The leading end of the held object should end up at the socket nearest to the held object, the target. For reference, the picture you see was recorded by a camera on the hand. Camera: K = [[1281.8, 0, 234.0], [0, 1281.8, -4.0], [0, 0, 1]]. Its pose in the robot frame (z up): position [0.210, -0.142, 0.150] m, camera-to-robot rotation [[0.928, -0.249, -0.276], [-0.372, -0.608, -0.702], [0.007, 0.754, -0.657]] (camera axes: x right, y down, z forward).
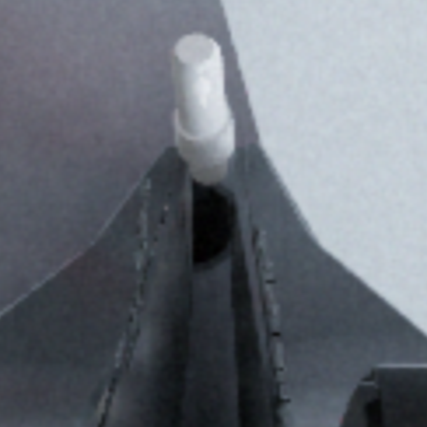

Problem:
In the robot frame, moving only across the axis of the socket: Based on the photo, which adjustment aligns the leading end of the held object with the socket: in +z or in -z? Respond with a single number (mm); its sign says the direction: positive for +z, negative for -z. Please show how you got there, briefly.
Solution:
Move right ≈ -3.2 mm, along [0.94, -0.32, -0.13]
Move away from the camera ≈ 2.7 mm, along [-0.12, 0.04, -0.99]
z: -3.2 × -0.13 + 2.7 × -0.99 = -2.3 mm
Answer: -2.3
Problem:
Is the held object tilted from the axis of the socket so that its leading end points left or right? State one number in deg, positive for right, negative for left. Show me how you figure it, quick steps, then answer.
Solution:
Leading end at (208, 168)
20 mm back along its center line: (196, 61)
If it were straight, that would be at (195, 60)
The difference has a component of 0.7 px right
At about 9.76 px/mm, that's 0.7 / 9.76 = 0.1 mm
Its back end leans asin(0.1 / 20) = 0° that way
Answer: 0
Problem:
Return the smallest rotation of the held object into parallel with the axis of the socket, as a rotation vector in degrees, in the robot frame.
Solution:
[0, 0, 0]
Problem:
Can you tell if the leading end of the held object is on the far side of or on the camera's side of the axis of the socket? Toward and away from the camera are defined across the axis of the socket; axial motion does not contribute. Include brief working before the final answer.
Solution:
Leading end at (208, 168), socket at (189, 223)
Gap along the axis ≈ 15.7 mm
Pushed straight in, it lands at (217, 238)
Its miss has a component of 19.0 px towards the camera
Scale that way ≈ 7.01 px/mm
Offset = 19.0 / 7.01 = 2.7 mm
Answer: camera's side
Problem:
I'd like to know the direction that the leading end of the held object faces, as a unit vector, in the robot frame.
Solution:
[-0.33, -0.95, -0.01]
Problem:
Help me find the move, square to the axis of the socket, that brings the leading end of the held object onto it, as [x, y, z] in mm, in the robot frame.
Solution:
[-3.3, 1.1, -2.3]
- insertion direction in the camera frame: [0.05, 0.66, 0.75]
